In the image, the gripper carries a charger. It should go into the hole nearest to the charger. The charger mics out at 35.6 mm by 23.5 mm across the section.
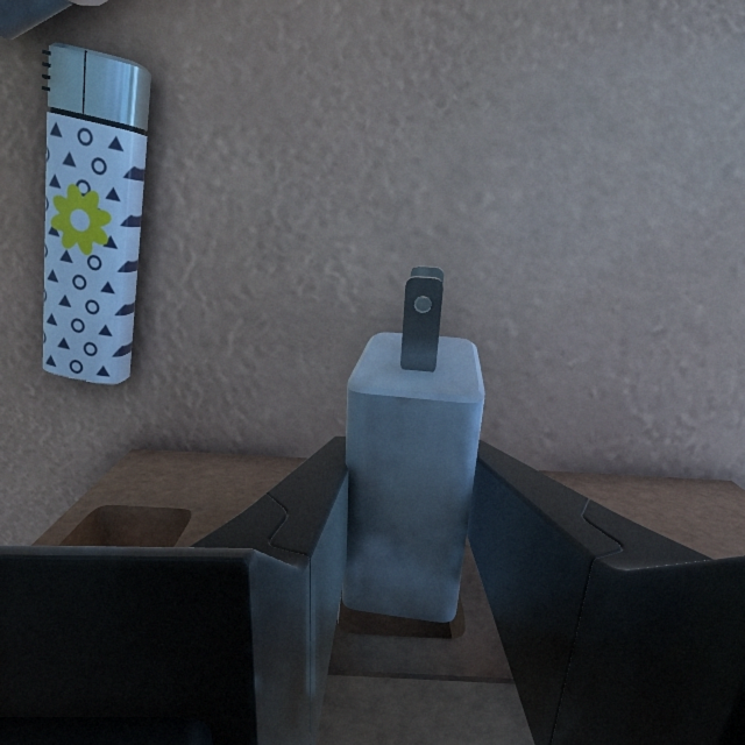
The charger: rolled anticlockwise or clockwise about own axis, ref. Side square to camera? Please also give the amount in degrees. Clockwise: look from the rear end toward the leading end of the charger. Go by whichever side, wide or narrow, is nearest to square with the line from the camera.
1.5° clockwise

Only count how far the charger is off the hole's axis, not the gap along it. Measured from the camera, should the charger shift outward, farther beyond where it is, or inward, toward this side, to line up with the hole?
Inward

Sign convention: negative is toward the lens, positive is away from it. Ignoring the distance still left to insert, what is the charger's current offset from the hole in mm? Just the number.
2

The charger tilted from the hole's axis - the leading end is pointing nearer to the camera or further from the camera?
Further

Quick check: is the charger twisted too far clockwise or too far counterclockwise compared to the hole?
clockwise

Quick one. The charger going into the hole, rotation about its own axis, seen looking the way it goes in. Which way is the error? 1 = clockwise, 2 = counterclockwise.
1

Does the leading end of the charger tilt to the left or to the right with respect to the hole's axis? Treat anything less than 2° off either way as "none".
none

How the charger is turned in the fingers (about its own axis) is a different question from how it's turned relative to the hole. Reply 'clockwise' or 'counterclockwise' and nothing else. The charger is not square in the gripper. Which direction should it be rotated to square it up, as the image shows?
counterclockwise
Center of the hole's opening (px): (398, 568)
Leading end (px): (404, 556)
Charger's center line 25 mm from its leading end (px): (411, 460)
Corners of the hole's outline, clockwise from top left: (346, 517), (443, 522), (470, 639), (334, 633)
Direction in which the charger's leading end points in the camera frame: [-0.04, 0.94, 0.35]
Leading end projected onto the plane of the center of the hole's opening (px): (403, 564)
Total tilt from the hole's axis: 3.0°
